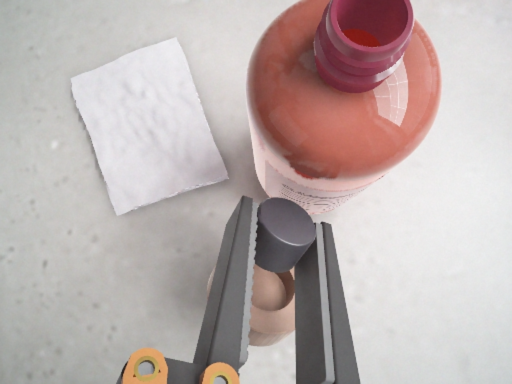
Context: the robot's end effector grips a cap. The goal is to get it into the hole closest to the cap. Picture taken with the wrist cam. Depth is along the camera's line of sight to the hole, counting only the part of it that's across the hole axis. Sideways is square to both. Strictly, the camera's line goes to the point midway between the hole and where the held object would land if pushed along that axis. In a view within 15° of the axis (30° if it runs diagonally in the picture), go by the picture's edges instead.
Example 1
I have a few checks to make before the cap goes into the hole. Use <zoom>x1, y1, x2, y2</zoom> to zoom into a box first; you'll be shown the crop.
<zoom>170, 190, 340, 360</zoom>
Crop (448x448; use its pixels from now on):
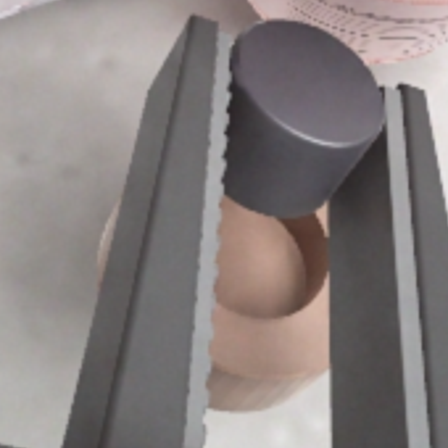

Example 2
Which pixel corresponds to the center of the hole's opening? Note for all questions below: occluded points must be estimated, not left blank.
(253, 240)

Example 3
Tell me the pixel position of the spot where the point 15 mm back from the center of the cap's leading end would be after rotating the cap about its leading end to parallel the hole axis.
(296, 100)

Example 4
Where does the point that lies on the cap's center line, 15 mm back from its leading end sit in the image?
(302, 93)

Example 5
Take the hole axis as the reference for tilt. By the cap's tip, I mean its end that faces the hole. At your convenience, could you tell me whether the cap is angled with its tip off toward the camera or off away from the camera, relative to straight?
Toward

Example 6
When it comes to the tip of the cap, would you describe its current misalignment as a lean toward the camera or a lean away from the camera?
Toward

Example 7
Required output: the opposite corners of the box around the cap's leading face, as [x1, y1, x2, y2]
[187, 90, 333, 220]

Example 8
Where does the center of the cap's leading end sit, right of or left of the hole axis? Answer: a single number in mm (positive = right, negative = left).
-7.5

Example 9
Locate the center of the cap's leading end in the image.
(262, 151)

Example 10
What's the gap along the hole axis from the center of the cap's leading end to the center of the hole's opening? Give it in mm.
26.1 mm

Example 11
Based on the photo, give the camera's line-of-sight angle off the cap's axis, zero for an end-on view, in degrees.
46 degrees

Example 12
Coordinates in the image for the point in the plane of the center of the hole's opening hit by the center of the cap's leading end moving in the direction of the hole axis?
(212, 226)
